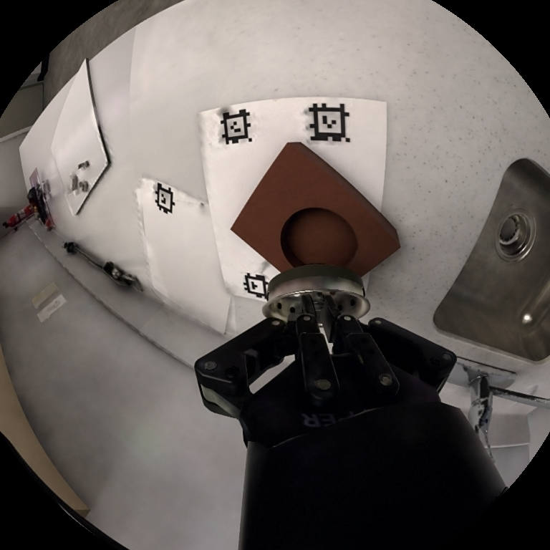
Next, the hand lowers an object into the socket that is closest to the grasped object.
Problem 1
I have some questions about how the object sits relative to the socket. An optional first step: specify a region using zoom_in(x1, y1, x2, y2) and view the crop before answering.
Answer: zoom_in(240, 210, 440, 410)
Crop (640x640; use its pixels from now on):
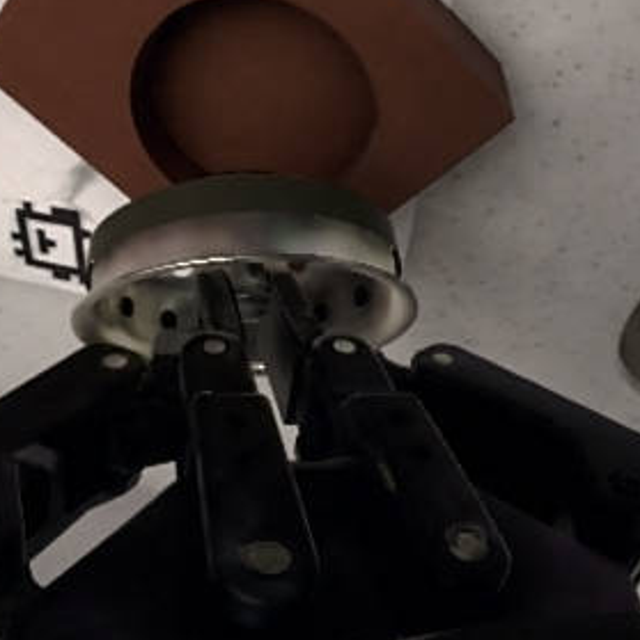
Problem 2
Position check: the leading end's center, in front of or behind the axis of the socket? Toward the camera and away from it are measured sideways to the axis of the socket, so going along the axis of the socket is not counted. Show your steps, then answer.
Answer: Leading end at (240, 214), socket at (249, 115)
Gap along the axis ≈ 43.8 mm
Pushed straight in, it lands at (273, 134)
Its miss has a component of 7.1 px away from the viewer
Scale that way ≈ 2.83 px/mm
Offset = 7.1 / 2.83 = 2.5 mm
Answer: behind
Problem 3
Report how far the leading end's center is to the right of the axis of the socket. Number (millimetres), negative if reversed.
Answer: 9.3
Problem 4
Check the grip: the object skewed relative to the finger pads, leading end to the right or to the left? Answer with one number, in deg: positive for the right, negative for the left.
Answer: 0
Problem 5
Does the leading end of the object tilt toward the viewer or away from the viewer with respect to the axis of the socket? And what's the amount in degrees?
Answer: toward, 20°
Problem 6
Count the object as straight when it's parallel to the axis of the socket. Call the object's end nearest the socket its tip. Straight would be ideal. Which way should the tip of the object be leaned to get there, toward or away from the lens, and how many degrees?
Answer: Away from the lens, 20°
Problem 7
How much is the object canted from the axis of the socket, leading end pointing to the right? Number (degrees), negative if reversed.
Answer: -24
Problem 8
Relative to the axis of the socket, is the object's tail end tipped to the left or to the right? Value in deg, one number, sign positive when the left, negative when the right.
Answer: -24
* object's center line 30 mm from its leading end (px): (244, 325)
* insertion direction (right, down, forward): [0.38, -0.55, 0.74]
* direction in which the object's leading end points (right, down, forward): [0.04, -0.87, 0.49]
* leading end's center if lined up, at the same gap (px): (210, 191)
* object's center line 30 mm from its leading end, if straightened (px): (207, 289)
